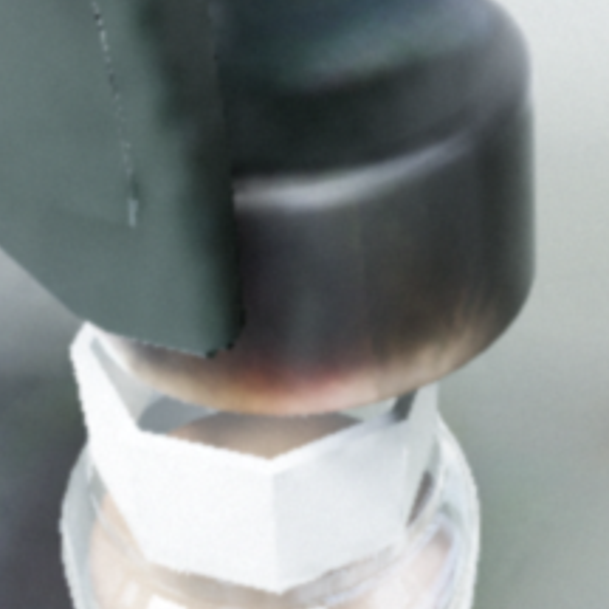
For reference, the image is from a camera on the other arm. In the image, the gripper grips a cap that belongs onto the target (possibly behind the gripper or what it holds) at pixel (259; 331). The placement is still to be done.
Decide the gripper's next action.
Tilt the cap's back end 5° right and 7° toward the camera, pivoting on its bottom. Move the cap 4 mm left and 2 mm toward the camera. Then guide it straight on.
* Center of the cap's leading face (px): (309, 271)
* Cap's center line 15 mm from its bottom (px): (288, 107)
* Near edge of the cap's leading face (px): (316, 417)
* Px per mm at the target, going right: 11.9
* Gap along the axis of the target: 5 mm
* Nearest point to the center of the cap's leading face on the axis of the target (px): (257, 291)
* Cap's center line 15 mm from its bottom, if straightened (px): (307, 118)
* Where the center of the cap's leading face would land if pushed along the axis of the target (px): (310, 311)
